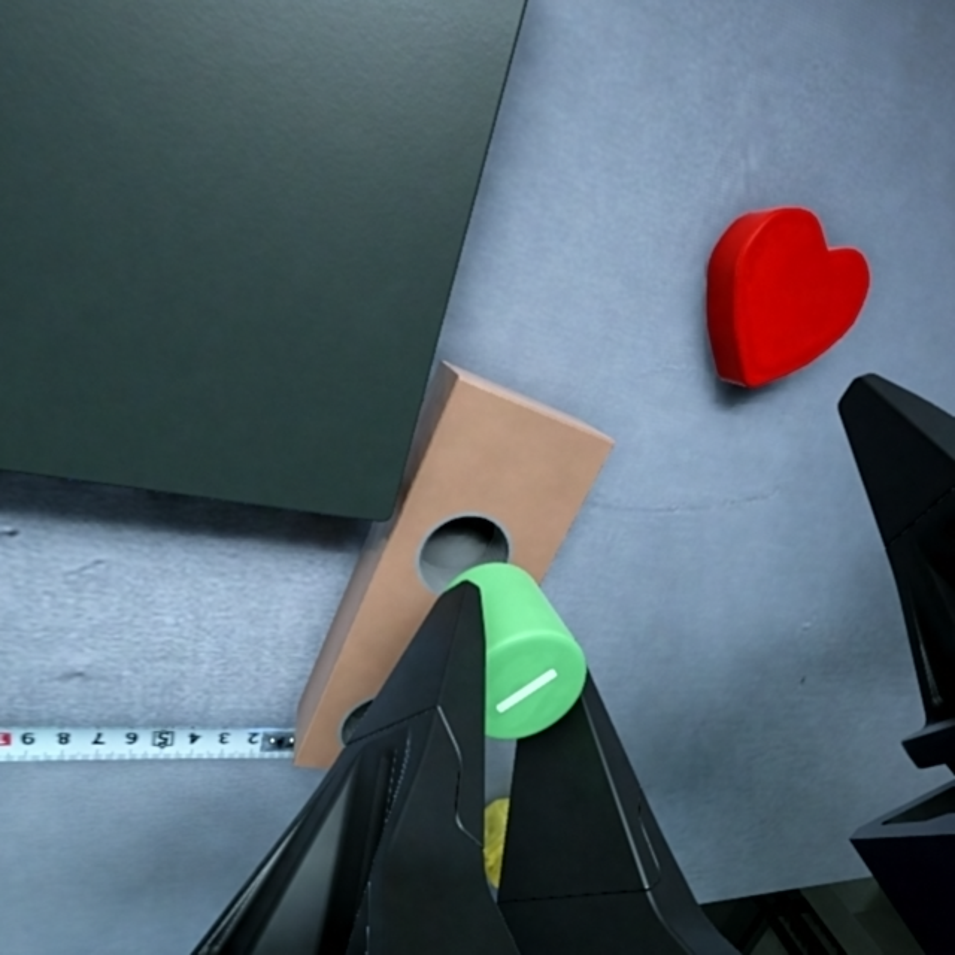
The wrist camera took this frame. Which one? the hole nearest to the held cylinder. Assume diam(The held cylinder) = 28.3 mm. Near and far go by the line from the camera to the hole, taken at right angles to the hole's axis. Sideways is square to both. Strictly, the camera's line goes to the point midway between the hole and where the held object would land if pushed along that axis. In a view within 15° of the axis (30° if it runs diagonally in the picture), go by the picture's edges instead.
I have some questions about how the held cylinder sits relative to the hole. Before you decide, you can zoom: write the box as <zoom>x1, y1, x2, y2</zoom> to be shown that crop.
<zoom>300, 460, 660, 820</zoom>
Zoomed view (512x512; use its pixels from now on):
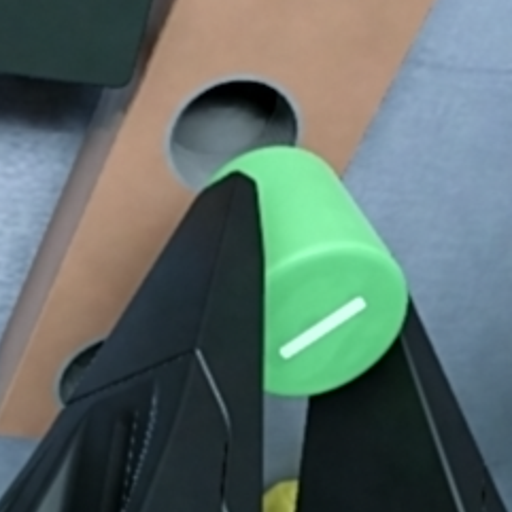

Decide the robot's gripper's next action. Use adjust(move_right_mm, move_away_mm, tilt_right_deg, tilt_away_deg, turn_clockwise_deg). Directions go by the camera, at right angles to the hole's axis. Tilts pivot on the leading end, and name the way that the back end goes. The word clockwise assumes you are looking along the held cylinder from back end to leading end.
adjust(0.6, 3.5, -1, 0, 0)

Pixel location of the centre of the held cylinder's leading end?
(265, 211)

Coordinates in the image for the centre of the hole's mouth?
(235, 138)

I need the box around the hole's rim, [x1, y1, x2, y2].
[170, 79, 297, 194]

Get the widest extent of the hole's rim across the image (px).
132

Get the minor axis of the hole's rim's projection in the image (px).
109

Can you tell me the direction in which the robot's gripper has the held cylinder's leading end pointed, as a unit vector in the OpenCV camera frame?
[-0.28, -0.36, 0.89]

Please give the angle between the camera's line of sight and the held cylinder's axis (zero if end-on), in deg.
40

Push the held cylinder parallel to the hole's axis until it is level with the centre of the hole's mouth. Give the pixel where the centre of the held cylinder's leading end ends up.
(227, 127)

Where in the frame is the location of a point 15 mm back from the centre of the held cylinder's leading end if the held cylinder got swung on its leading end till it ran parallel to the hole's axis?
(290, 267)

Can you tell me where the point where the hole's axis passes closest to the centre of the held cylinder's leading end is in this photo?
(274, 224)
